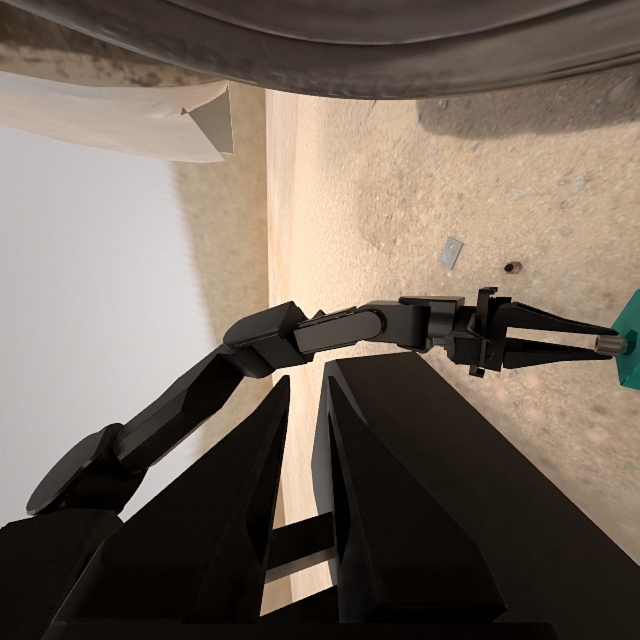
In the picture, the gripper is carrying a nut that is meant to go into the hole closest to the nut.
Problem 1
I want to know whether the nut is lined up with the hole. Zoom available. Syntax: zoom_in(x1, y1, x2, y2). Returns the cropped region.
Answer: zoom_in(540, 270, 640, 370)
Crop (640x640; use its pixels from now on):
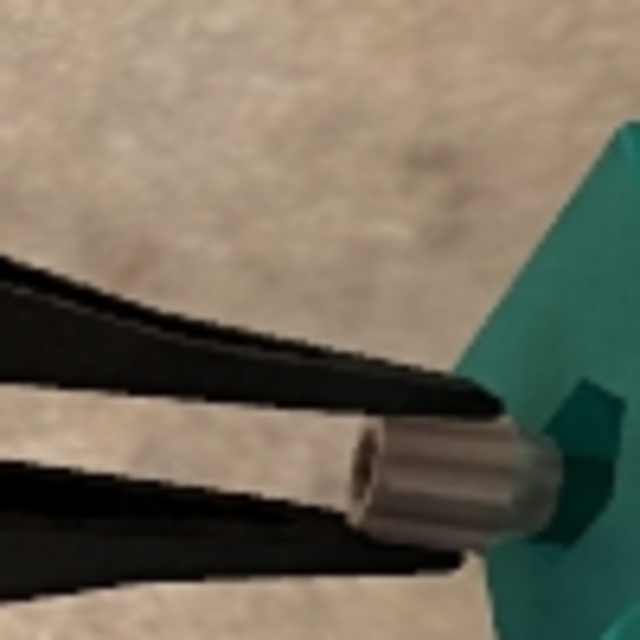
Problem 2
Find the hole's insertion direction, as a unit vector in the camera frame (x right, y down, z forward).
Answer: [0.75, 0.19, -0.64]
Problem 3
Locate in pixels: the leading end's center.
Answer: x=544, y=487
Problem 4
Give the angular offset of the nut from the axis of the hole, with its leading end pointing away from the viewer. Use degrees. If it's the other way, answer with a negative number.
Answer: -5.3
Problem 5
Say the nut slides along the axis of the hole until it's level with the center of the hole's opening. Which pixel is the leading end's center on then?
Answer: x=553, y=488
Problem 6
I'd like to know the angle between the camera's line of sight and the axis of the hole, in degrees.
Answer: 74.2°
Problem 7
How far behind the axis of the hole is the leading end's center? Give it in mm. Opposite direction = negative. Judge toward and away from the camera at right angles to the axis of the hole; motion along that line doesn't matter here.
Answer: 2.4
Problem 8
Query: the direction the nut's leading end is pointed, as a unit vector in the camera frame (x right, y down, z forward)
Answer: [0.69, 0.12, -0.71]
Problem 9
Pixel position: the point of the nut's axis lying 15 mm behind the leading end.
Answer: x=369, y=466
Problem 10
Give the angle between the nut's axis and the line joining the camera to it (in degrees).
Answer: 79.8°
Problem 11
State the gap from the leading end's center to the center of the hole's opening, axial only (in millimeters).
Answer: 0.8 mm
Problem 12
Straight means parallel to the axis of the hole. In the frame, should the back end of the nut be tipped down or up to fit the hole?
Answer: up
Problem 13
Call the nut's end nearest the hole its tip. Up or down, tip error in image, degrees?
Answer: Up 4.3°
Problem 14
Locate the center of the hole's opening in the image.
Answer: x=567, y=472
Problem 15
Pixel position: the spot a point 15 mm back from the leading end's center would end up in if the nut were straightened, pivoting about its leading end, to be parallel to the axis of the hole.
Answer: x=374, y=459
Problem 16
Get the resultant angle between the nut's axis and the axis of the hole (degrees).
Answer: 6.8°
